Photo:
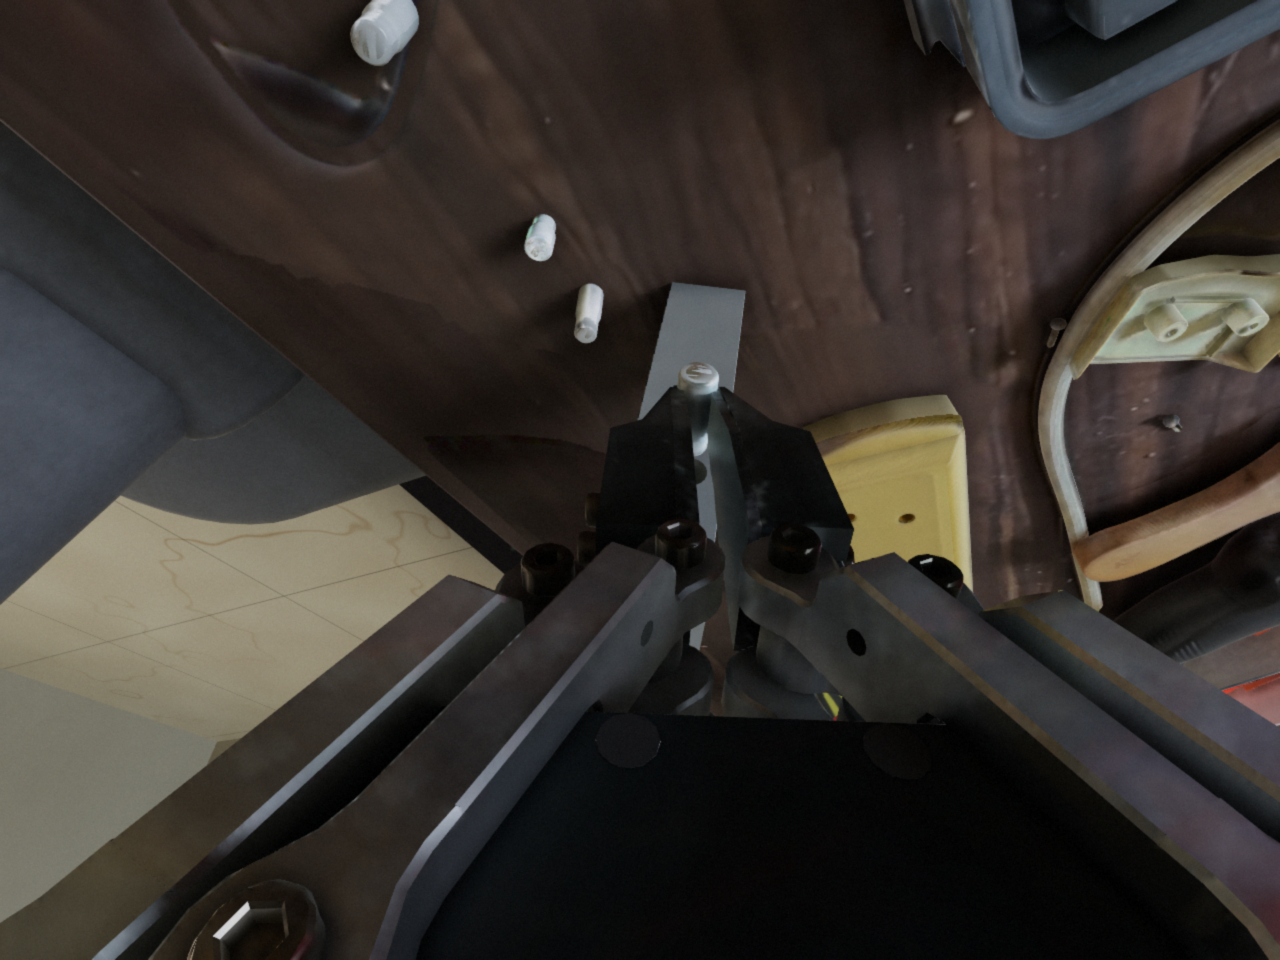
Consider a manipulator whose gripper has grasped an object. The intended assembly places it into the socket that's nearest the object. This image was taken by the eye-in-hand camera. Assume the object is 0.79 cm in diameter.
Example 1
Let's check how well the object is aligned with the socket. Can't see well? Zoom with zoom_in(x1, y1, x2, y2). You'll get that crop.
zoom_in(520, 310, 810, 600)
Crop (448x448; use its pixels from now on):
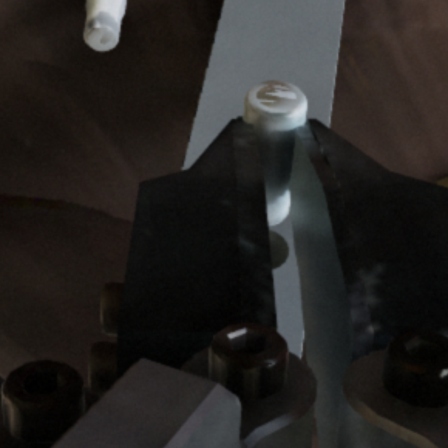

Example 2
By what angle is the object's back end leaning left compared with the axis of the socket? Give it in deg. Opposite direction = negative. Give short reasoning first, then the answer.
Leading end at (264, 211)
10 mm back along its center line: (270, 155)
If it were straight, that would be at (270, 160)
The difference has a component of 0.8 px left
At about 7.63 px/mm, that's 0.8 / 7.63 = 0.1 mm
Its back end leans asin(0.1 / 10) = 1° that way, so its leading end points right
Answer: +1

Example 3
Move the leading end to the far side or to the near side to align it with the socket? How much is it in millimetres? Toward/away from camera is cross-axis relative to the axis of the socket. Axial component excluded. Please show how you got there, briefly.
Leading end at (264, 211), socket at (261, 249)
Gap along the axis ≈ 19.7 mm
Pushed straight in, it lands at (254, 297)
Its miss has a component of 48.4 px to the near side
Scale that way ≈ 4.93 px/mm
Offset = 48.4 / 4.93 = 9.8 mm
Answer: 9.8 mm to the far side

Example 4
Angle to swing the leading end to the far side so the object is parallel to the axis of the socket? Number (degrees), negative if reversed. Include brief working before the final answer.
If it were straight, the object would be seen about 43° from end-on
It's seen about 48° from end-on
Its back end leans 48 - 43 = 5° to the far side, so its leading end points to the near side
Answer: +5

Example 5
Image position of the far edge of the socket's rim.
(263, 228)
